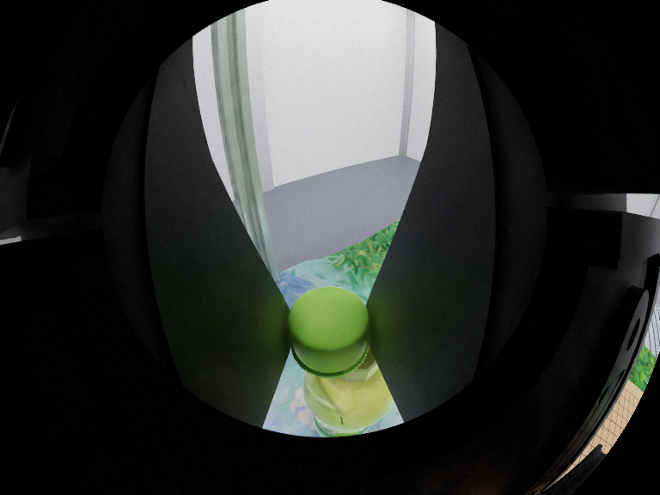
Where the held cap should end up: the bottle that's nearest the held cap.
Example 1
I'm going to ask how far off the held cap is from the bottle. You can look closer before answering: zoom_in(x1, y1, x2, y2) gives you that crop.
zoom_in(260, 260, 460, 460)
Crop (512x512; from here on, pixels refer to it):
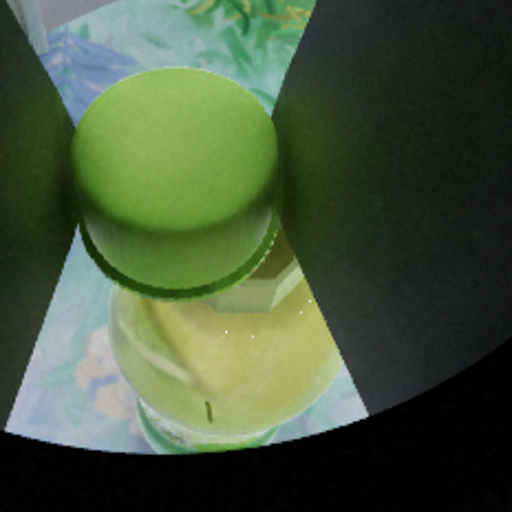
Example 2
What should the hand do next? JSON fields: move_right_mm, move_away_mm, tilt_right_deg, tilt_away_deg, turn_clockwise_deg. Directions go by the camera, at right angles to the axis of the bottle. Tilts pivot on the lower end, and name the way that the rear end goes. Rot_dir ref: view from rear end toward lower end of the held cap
{"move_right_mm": 12.4, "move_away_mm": 6.3, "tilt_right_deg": 1, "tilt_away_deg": -1, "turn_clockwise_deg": 0}
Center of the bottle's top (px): (248, 226)
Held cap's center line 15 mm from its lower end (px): (175, 159)
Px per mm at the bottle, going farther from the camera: 4.6
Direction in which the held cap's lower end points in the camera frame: [0.03, 0.79, 0.61]
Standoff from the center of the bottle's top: 16.3 mm
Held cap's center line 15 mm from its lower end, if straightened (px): (177, 161)
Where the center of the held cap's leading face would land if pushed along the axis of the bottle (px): (179, 250)
